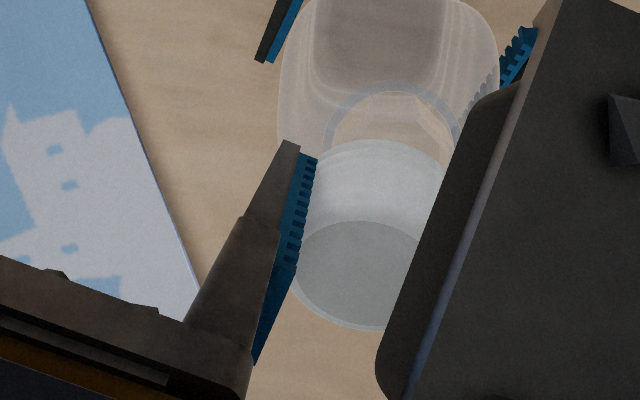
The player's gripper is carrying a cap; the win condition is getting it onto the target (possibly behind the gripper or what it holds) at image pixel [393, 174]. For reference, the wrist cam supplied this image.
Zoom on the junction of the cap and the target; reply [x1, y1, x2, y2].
[270, 40, 530, 300]
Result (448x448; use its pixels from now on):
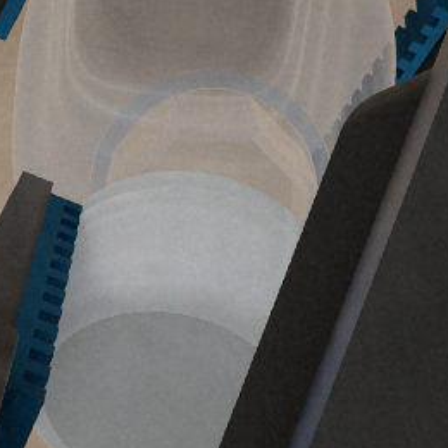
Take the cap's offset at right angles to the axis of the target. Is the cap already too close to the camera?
No
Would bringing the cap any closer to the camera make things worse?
No
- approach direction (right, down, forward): [0.05, -0.36, 0.93]
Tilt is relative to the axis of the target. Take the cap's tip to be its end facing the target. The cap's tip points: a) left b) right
b
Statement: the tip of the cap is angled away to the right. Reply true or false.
true
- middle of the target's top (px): (212, 231)
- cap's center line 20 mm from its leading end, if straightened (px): (192, 347)
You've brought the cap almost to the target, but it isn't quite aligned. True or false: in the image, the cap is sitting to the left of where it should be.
True
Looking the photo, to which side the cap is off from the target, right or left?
Left
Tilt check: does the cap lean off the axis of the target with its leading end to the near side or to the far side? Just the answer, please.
near side
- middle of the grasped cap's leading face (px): (188, 276)
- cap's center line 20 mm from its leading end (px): (167, 395)
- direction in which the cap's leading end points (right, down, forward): [0.17, -0.62, 0.76]
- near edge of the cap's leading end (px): (171, 162)
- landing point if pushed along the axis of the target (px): (186, 245)
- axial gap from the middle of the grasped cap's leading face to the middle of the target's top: 0.0105 m
